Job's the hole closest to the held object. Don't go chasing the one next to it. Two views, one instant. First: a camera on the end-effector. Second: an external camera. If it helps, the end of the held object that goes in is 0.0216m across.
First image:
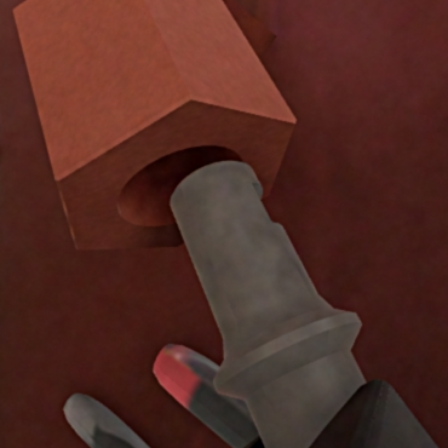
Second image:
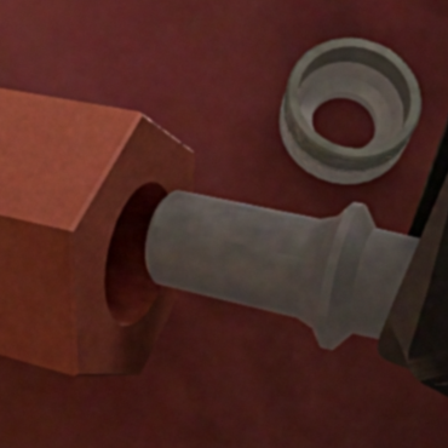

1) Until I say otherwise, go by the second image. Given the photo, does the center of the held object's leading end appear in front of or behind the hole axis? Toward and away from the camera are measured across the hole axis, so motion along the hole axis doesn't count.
Behind

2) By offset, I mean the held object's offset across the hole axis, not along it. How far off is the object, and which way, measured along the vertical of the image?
3.8 mm toward the top

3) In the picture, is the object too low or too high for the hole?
It's too high in the picture.

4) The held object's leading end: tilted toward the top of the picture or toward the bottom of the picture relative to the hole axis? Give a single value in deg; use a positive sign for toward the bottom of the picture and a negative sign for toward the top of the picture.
0

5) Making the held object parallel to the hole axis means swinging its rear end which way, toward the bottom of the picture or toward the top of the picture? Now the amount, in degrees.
0°

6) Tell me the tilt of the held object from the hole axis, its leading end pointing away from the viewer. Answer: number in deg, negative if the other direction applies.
-1

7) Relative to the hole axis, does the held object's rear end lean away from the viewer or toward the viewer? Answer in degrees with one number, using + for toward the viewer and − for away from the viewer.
-1

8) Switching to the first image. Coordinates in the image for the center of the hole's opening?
[182, 189]

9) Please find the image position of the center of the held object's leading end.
[210, 185]

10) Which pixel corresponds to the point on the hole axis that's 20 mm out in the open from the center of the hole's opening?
[223, 286]

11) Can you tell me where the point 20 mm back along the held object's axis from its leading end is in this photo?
[255, 283]

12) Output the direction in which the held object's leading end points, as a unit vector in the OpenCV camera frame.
[-0.38, -0.79, 0.49]

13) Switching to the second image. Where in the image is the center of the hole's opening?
[141, 254]

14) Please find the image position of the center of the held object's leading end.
[164, 236]

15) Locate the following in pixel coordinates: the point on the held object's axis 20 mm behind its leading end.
[274, 261]

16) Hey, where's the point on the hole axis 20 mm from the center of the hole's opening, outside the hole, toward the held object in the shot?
[252, 279]

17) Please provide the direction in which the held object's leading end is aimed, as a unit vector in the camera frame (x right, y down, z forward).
[-0.93, -0.22, 0.30]

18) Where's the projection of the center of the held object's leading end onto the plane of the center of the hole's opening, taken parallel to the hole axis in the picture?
[154, 234]

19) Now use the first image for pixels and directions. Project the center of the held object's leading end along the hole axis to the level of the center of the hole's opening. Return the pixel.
[206, 177]

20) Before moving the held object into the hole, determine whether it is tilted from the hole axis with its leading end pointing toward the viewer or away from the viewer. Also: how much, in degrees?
0°

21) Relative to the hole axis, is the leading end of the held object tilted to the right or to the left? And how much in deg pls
0°

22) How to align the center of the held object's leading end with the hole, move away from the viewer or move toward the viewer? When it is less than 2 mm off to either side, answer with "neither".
neither

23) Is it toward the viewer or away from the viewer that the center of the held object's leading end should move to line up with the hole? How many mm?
0.5 mm away
